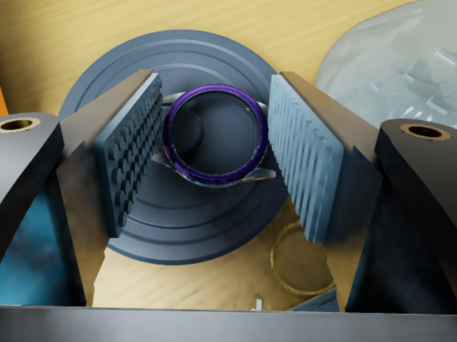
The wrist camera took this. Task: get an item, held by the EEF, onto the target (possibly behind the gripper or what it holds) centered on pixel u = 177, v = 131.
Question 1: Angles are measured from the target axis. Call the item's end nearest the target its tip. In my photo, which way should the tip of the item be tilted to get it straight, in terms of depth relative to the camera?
Toward the camera
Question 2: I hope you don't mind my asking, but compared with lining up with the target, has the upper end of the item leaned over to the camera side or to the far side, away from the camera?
Camera side
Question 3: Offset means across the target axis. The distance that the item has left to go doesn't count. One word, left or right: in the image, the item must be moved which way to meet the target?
left
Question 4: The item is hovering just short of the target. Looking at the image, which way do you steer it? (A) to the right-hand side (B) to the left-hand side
B
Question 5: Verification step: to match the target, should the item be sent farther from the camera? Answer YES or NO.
YES
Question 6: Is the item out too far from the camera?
No
